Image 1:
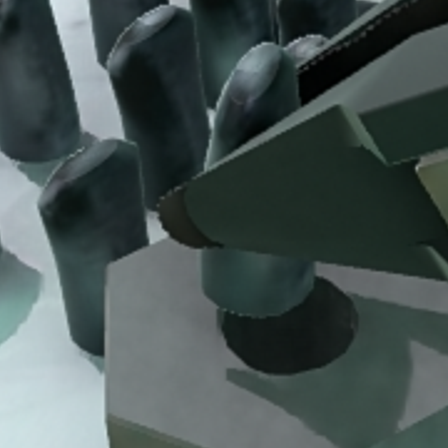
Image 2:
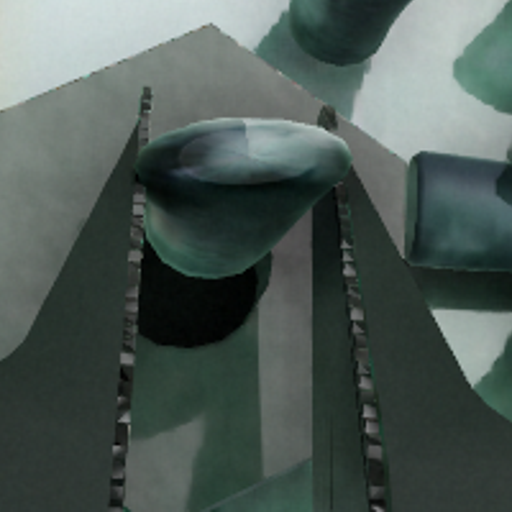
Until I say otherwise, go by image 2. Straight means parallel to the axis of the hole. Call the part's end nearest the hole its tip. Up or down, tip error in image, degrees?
Up 2°
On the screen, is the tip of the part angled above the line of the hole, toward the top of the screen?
Yes
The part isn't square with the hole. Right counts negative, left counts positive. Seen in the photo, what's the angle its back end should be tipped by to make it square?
3°
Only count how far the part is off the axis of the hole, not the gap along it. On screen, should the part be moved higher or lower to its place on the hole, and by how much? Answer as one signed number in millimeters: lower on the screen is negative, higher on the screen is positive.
-4 mm
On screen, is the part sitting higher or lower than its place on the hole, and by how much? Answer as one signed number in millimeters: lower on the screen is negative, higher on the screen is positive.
+4 mm
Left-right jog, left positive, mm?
2 mm
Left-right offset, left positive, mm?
-2 mm
